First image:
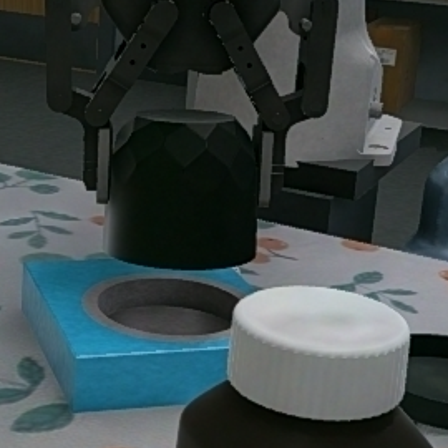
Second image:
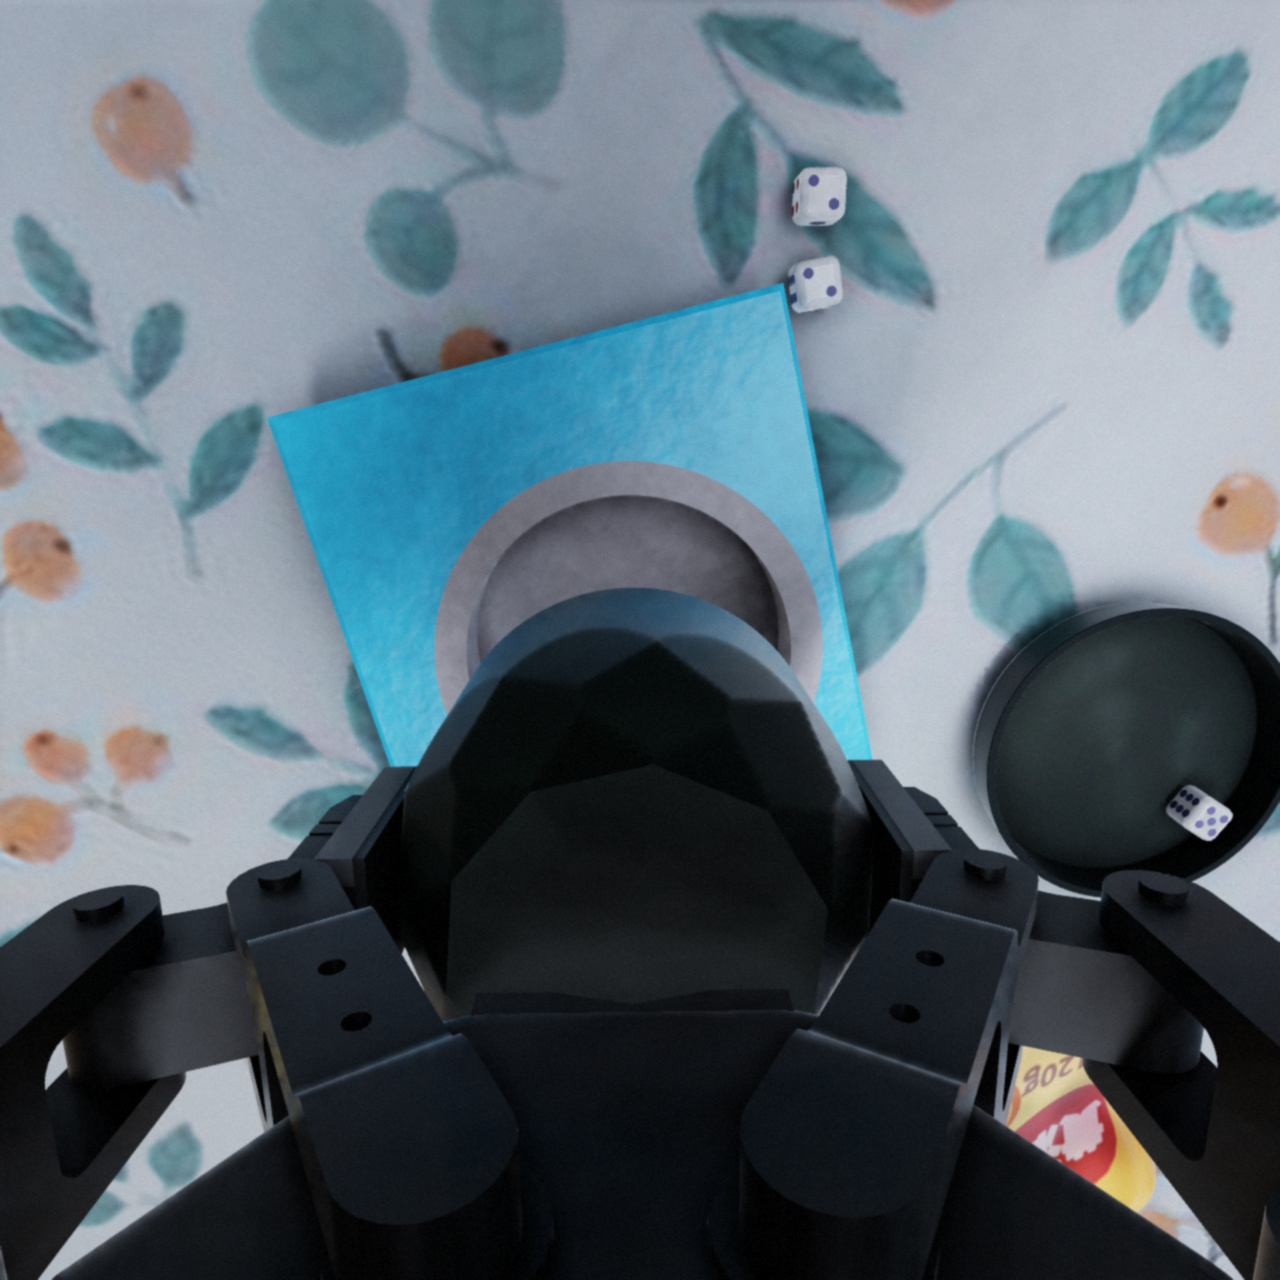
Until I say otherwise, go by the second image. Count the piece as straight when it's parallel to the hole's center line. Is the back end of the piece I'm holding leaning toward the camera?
Yes.
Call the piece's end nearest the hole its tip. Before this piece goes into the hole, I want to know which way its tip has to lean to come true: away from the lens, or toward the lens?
Toward the lens
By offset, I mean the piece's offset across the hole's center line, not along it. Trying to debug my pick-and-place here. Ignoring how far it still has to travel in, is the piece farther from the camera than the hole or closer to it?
Farther
